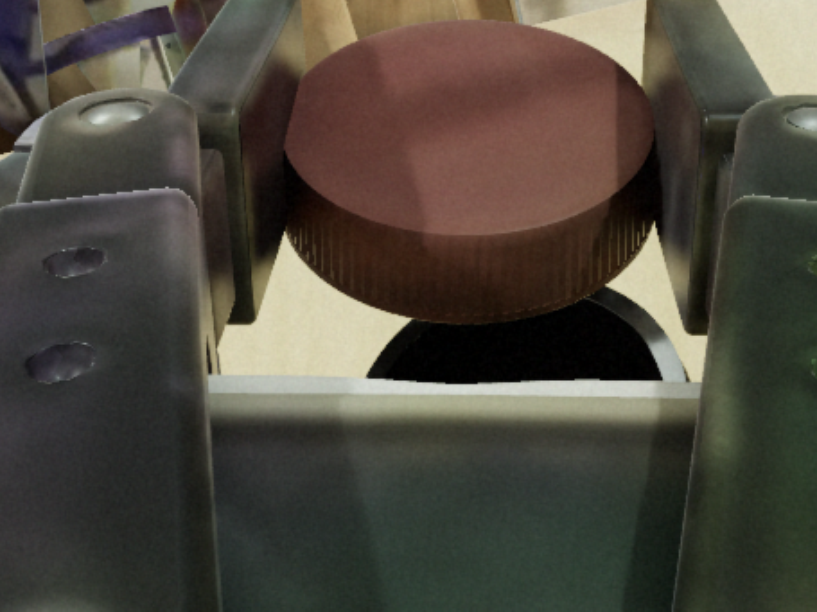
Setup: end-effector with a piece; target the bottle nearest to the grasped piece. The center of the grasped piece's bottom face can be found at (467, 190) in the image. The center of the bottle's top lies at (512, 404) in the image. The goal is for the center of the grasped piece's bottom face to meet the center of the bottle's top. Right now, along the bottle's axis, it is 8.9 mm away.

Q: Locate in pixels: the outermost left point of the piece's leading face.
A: (281, 217)
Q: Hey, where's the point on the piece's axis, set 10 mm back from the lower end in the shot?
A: (467, 117)
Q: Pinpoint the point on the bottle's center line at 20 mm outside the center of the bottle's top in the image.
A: (466, 274)
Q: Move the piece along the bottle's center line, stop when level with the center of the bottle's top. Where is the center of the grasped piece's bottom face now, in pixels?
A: (485, 244)
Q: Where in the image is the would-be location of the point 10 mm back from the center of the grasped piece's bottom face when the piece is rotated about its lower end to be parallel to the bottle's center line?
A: (445, 125)
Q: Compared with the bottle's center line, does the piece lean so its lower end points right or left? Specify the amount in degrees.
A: left, 14 degrees
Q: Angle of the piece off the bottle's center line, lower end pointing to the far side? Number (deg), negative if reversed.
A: -2
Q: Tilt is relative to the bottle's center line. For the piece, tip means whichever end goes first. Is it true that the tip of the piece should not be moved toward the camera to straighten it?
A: Yes
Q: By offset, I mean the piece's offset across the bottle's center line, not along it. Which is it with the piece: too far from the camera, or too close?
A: Too far from the camera, 22.6 mm.
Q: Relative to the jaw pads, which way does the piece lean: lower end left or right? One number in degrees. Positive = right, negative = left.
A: 0
